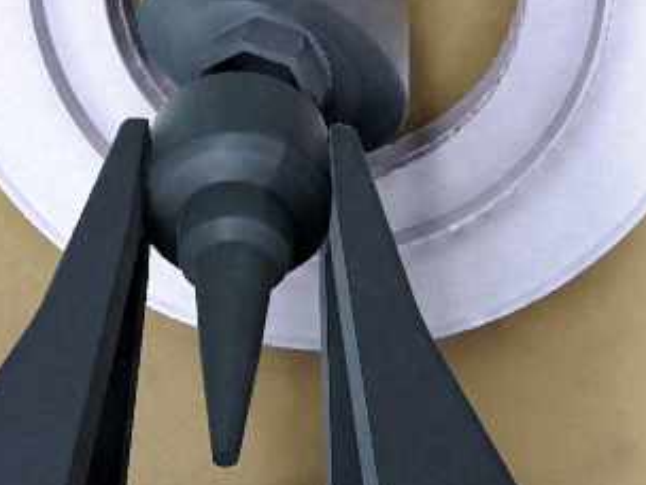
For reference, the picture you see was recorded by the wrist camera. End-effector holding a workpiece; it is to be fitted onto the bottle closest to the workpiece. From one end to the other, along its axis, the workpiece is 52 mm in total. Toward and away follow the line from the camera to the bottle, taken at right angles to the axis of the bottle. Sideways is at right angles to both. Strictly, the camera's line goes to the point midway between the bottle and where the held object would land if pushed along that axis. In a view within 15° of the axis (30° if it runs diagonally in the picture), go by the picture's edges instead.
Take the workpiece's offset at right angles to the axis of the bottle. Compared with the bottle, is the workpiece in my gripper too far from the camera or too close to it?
It's too far from the camera.
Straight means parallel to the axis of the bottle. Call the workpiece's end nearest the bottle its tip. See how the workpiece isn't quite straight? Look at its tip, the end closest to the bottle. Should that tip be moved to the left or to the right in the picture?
Right
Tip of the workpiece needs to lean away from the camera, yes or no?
Yes
